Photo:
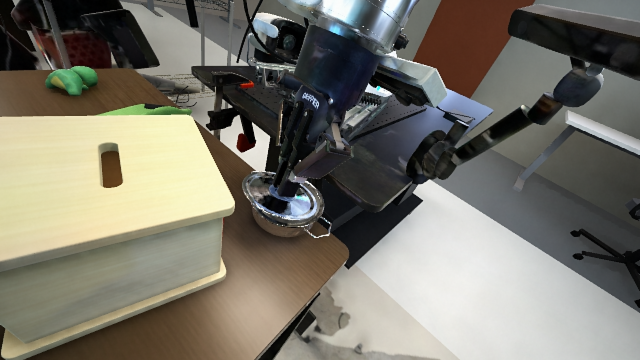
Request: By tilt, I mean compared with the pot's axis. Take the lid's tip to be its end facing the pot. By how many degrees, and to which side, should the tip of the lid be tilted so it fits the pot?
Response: 7.9° to the right
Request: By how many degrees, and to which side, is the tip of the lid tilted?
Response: 7.9° to the left
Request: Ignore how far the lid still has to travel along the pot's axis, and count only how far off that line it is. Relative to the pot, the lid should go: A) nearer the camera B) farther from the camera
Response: B
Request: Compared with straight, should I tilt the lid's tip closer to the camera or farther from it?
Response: Farther from the camera.
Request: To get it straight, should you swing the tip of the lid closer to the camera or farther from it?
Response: farther
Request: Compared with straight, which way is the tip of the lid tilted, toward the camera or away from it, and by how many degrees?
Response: Toward the camera, 11.4°
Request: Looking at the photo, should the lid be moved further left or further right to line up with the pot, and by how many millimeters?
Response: Further right, 10.2 mm
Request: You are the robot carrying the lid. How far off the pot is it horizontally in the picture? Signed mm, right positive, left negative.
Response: -10.2 mm
